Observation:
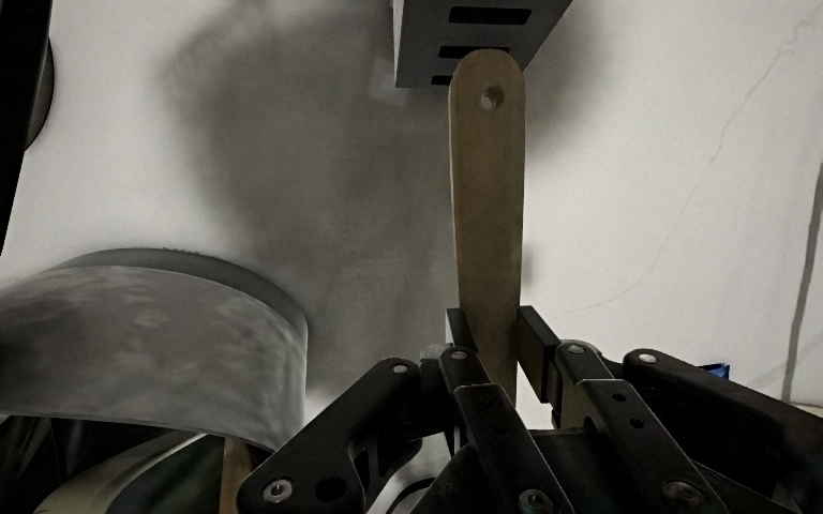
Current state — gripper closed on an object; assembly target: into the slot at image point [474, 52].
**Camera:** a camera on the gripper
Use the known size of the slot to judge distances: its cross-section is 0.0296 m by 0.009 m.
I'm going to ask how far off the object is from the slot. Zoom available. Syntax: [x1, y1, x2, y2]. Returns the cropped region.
[310, 0, 690, 380]
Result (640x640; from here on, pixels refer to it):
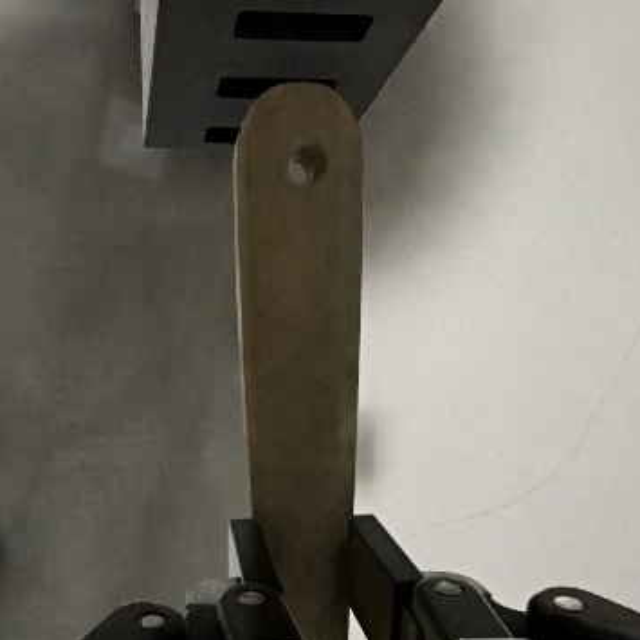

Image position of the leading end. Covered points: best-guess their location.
(297, 86)

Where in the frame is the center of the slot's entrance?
(276, 89)

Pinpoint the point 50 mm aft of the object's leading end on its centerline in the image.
(298, 311)

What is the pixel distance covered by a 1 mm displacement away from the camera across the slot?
2.2

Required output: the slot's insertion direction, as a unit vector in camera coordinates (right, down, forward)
[-0.03, -1.00, 0.07]

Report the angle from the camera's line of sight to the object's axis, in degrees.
71 deg

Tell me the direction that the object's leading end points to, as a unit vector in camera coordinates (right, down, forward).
[-0.03, -0.99, -0.12]

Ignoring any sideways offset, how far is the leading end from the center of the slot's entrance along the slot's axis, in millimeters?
10 mm

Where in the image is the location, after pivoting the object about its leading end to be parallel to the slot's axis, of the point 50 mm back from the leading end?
(306, 304)

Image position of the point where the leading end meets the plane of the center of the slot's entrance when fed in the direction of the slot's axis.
(295, 46)

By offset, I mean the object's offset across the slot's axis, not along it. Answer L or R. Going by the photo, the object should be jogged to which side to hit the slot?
L

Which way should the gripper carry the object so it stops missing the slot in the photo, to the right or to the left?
It should carry it to the left.

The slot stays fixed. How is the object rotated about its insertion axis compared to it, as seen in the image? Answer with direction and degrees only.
counterclockwise 4 degrees

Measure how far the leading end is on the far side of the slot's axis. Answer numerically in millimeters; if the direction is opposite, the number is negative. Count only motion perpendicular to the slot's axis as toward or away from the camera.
-16

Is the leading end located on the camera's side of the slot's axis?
yes

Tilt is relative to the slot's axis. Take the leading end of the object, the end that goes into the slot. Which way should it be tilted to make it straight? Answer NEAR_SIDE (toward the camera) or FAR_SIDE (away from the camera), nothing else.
FAR_SIDE

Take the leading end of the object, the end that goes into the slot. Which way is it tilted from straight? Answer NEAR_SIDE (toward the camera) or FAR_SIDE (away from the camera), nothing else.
NEAR_SIDE
